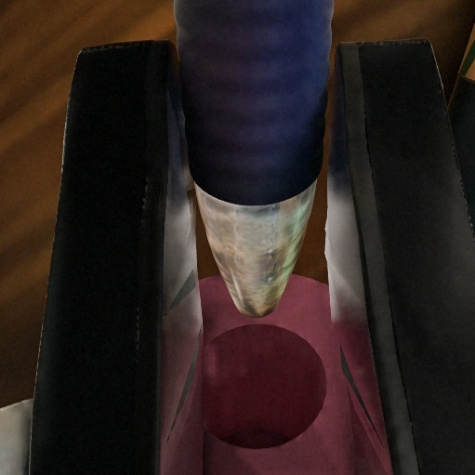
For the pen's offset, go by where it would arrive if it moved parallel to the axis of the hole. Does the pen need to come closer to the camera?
Yes.
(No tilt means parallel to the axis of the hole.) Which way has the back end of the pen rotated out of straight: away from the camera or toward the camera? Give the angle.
Toward the camera, 4°
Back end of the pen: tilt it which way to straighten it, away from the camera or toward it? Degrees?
Away from the camera, 4°
